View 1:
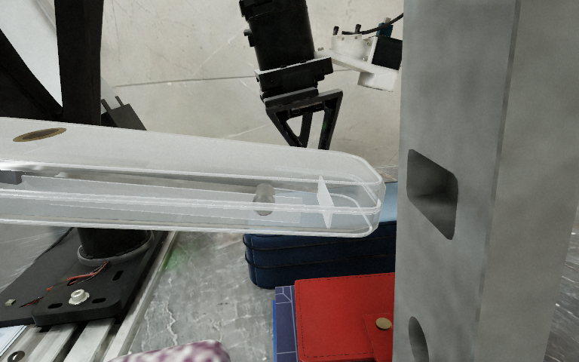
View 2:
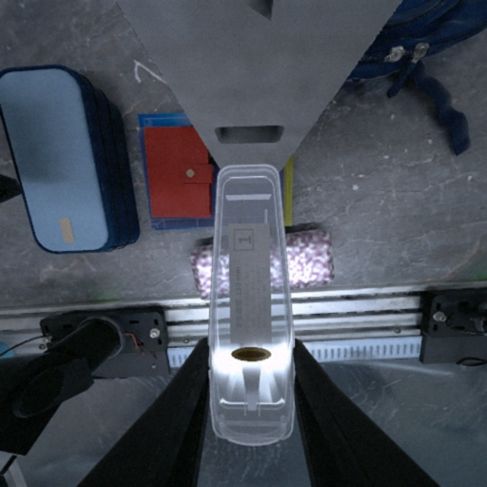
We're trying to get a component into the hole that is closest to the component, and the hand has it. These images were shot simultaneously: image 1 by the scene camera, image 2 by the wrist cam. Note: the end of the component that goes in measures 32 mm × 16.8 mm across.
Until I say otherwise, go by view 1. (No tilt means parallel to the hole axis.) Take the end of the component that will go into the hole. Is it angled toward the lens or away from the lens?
Away from the lens
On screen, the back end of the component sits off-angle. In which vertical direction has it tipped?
Up
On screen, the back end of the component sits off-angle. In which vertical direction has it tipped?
Up
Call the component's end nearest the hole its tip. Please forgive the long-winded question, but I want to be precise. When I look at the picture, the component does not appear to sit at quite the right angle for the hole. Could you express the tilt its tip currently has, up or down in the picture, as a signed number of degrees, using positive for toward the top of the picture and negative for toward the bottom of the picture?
-9°
